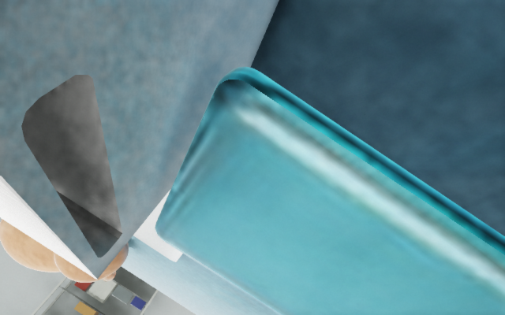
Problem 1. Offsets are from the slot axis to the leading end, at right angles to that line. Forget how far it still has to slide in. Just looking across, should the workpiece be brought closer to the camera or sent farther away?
closer

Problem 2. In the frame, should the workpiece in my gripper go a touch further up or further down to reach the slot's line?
down

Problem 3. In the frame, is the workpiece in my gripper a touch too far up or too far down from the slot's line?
up
